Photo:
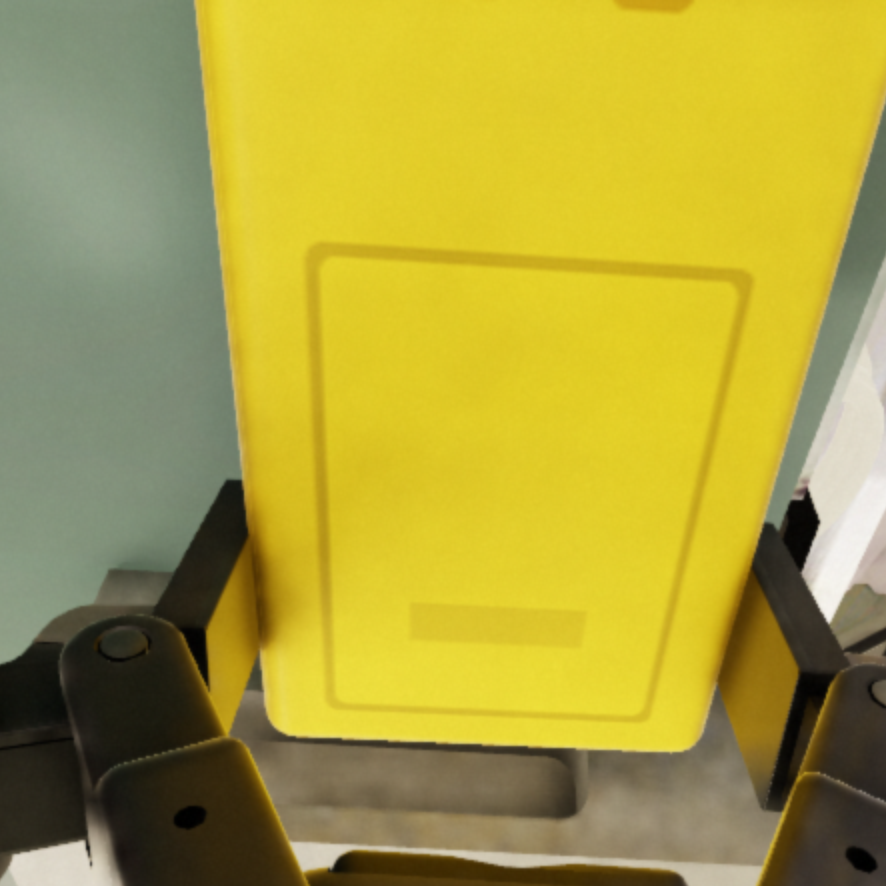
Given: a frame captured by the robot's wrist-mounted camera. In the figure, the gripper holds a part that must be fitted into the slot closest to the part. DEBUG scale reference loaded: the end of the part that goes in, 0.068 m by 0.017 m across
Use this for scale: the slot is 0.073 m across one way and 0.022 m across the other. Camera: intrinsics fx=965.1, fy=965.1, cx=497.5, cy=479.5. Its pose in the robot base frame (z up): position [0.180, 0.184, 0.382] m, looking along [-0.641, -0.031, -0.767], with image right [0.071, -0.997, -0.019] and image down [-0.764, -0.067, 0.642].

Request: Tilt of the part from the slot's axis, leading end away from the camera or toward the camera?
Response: toward
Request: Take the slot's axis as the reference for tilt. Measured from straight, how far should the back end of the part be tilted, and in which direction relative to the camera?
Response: 5°, toward the camera
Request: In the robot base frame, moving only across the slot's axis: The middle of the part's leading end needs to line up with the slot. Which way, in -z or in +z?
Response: -z
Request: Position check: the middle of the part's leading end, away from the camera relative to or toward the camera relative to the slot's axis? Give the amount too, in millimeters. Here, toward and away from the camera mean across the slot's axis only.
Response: toward, 2.0 mm
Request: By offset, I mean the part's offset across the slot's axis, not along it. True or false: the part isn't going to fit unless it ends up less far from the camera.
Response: False
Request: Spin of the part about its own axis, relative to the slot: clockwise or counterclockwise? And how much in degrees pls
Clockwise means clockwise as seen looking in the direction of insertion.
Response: counterclockwise, 1°
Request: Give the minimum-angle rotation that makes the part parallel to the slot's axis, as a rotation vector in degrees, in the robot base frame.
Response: [0, -5, 0]
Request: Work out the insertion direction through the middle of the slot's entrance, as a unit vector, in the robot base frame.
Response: [-1.00, 0.00, 0.00]
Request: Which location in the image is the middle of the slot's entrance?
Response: [374, 750]
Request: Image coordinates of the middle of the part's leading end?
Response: [485, 715]
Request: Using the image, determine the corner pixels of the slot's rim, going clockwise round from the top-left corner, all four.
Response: [176, 686], [584, 709], [591, 821], [139, 796]
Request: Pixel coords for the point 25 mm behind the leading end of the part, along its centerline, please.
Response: [496, 600]
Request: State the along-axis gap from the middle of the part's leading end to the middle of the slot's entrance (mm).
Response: 13.5 mm
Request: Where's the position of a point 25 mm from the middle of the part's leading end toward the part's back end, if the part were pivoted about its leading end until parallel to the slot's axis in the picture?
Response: [496, 610]
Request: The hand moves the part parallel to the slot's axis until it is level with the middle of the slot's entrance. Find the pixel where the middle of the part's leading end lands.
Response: [480, 763]
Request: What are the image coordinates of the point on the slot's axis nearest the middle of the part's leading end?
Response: [373, 702]
